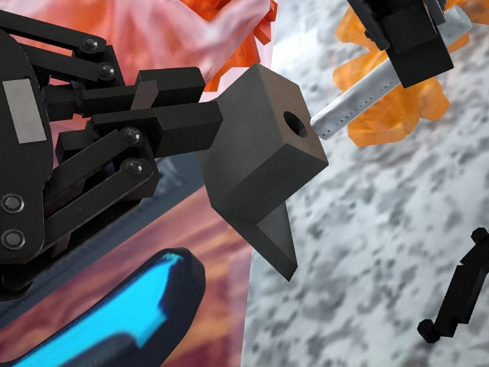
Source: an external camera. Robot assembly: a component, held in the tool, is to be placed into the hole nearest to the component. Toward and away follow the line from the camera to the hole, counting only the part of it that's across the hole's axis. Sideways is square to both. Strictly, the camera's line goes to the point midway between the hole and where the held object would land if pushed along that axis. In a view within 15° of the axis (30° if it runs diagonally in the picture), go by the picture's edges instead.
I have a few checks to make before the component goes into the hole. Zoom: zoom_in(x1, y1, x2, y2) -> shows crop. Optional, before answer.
zoom_in(260, 40, 420, 200)
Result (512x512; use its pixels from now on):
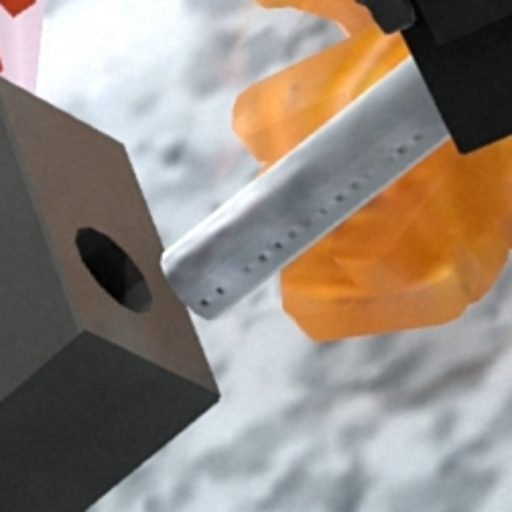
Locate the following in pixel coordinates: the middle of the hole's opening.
(114, 269)
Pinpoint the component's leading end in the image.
(189, 286)
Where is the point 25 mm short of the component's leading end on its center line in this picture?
(391, 127)
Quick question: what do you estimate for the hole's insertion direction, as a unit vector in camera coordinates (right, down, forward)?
[-0.68, 0.58, 0.46]
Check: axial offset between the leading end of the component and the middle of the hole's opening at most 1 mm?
no
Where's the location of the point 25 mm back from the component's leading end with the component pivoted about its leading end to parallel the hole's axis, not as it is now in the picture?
(386, 120)
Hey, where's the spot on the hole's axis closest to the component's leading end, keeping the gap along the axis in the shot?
(151, 237)
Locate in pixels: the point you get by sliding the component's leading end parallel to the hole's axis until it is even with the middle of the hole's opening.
(152, 318)
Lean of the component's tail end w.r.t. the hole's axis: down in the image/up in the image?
down
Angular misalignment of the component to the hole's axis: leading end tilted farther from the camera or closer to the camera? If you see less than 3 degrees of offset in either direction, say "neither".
neither
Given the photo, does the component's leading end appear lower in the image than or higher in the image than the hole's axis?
lower
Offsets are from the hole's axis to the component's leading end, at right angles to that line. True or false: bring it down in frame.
False
